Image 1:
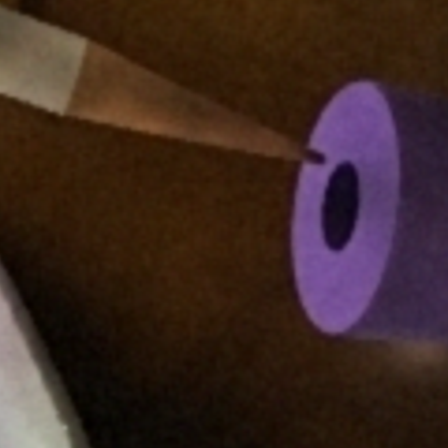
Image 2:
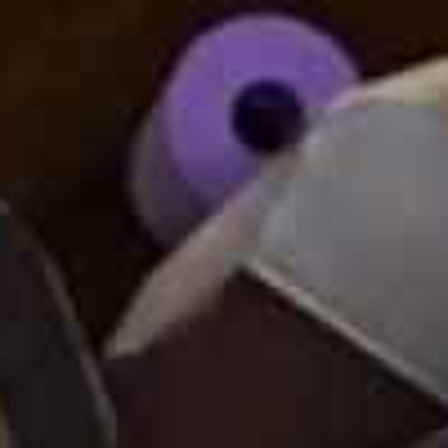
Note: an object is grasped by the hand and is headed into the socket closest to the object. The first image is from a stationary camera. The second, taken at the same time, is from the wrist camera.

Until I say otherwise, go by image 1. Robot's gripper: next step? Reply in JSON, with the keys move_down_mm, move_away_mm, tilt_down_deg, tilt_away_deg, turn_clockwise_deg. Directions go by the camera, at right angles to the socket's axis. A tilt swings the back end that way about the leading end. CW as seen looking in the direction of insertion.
{"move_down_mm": 3.4, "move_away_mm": -0.3, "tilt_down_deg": 7, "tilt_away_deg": -1, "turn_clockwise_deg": 0}
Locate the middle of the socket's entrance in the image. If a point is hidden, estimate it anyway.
[340, 206]
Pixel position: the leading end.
[324, 160]
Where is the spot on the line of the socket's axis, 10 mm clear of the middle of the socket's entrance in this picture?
[221, 187]
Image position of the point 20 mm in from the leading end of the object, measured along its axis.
[84, 79]
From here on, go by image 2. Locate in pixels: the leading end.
[293, 139]
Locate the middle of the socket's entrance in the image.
[267, 116]
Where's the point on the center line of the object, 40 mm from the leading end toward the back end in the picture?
[428, 105]
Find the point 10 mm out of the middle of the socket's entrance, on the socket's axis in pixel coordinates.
[283, 98]
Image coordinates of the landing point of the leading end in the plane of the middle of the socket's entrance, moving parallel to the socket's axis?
[290, 141]
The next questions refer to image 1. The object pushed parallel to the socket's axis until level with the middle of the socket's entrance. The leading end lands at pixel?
[344, 164]
